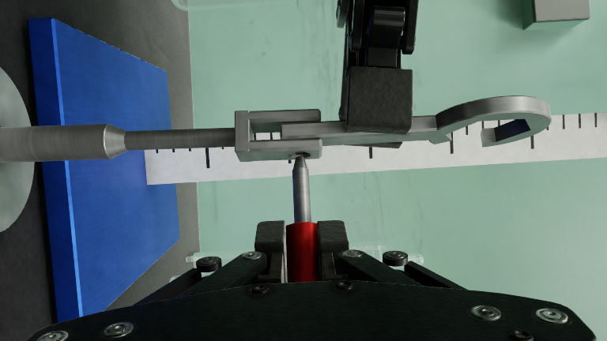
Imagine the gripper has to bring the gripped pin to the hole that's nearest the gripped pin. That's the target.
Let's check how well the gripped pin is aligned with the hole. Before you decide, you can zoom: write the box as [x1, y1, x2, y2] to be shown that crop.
[240, 130, 360, 250]
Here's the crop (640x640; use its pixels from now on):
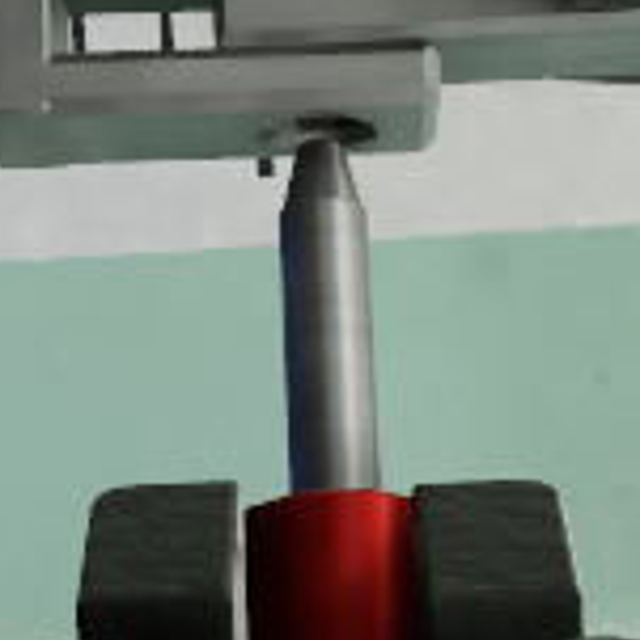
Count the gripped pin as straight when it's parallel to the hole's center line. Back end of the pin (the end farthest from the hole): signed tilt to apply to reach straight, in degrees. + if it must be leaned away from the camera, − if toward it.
6.3°
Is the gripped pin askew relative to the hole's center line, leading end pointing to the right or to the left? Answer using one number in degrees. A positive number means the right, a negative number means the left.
-0.7
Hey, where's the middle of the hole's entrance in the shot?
[316, 131]
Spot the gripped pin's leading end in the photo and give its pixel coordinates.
[319, 144]
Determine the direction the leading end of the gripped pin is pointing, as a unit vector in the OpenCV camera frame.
[-0.04, -0.94, 0.35]
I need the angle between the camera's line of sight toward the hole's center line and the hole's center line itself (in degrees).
74.0°
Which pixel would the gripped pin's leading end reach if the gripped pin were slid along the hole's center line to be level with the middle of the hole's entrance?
[319, 132]
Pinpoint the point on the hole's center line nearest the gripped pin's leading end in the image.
[316, 143]
